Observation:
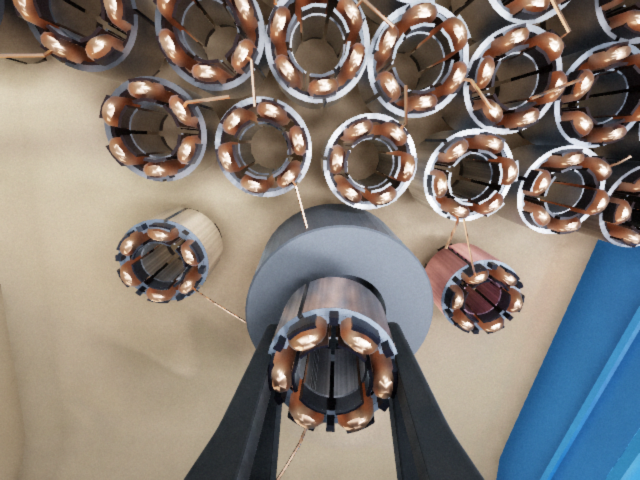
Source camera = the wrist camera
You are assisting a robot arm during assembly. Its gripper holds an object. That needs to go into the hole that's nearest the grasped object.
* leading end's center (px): (333, 319)
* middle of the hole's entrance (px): (340, 316)
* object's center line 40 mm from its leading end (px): (331, 399)
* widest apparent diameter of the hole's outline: 92 px
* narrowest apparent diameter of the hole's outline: 79 px
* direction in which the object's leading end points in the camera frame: [0.06, -0.24, 0.97]
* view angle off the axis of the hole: 33 degrees
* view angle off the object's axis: 28 degrees
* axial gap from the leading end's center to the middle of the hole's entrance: 0.012 m
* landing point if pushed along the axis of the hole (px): (331, 303)
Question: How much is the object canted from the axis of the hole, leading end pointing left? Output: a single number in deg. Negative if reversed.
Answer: -5
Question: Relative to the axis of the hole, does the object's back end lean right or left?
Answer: left
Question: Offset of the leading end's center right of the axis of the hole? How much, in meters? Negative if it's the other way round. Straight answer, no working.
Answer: -0.003
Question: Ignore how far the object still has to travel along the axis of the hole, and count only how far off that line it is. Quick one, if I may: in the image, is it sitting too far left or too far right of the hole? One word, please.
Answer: left
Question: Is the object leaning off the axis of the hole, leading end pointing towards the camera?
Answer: no
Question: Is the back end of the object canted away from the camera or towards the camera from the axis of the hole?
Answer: towards
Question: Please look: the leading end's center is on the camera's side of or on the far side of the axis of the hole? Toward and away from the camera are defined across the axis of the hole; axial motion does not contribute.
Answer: camera's side
